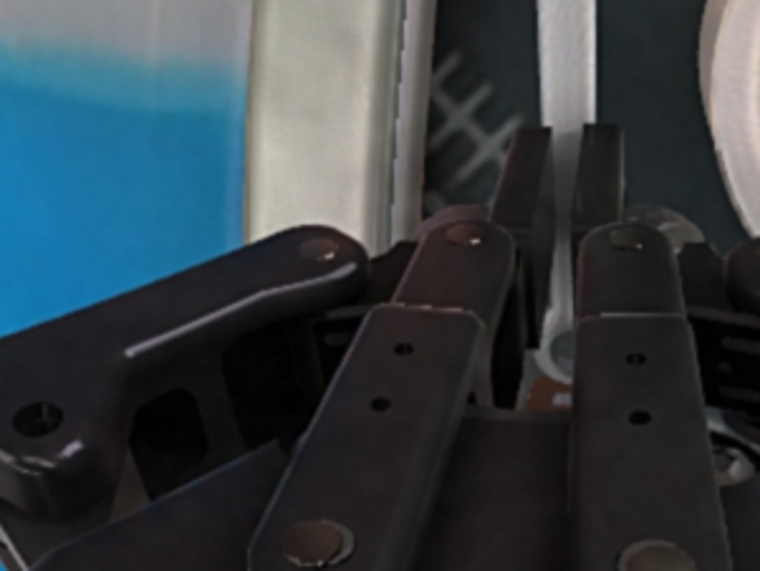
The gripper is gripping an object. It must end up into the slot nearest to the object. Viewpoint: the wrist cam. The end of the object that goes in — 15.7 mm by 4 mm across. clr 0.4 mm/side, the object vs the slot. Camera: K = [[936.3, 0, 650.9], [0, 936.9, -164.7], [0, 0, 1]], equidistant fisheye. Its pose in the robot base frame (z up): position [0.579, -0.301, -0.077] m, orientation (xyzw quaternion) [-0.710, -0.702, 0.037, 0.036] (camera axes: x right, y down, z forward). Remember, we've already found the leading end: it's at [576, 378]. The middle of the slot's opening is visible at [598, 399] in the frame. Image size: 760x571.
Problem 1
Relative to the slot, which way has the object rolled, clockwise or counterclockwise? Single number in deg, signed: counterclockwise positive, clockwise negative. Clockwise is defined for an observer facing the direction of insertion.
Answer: +3
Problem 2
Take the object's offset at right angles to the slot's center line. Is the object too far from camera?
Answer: No
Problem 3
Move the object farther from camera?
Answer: Yes
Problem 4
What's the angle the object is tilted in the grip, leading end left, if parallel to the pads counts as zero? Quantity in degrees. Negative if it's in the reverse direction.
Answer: 0
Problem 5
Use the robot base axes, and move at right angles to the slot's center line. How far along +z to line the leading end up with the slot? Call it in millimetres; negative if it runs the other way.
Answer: -10.9
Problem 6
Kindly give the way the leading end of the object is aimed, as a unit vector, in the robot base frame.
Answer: [0.98, -0.02, -0.18]
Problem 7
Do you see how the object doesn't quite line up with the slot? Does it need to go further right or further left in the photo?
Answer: It needs to go further right.
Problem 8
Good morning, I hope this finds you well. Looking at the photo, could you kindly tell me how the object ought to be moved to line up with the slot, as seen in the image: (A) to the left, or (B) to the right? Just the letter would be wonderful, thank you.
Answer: B
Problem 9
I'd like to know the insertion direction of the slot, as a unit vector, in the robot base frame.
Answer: [1.00, 0.00, 0.00]
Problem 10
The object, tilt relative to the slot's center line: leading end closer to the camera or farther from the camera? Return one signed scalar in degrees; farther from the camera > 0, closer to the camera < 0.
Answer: +10
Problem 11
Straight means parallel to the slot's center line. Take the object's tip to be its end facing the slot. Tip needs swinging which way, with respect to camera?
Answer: Toward the camera.
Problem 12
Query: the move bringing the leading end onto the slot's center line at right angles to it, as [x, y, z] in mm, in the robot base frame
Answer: [0.0, 3.4, -10.9]
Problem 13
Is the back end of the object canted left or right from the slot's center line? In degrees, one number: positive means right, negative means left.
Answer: 0
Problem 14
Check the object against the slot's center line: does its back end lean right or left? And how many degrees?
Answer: 0 degrees
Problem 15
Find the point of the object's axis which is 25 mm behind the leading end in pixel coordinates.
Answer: [572, 272]
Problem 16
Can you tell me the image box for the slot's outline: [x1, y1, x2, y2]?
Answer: [557, 393, 638, 405]
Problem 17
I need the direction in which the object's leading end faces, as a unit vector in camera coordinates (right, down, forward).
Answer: [0.00, 1.00, 0.07]
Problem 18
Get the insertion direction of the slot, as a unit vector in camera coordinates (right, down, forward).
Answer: [0.01, 0.99, -0.10]
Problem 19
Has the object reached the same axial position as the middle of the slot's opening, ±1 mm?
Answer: no
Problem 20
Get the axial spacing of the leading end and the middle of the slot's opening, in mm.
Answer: 10.8
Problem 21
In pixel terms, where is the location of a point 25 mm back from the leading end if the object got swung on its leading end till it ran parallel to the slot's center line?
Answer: [572, 262]
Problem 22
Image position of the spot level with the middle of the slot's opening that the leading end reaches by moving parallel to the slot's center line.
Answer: [577, 424]
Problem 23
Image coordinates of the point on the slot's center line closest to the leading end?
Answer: [596, 355]
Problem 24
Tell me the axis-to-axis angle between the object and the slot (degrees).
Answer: 10
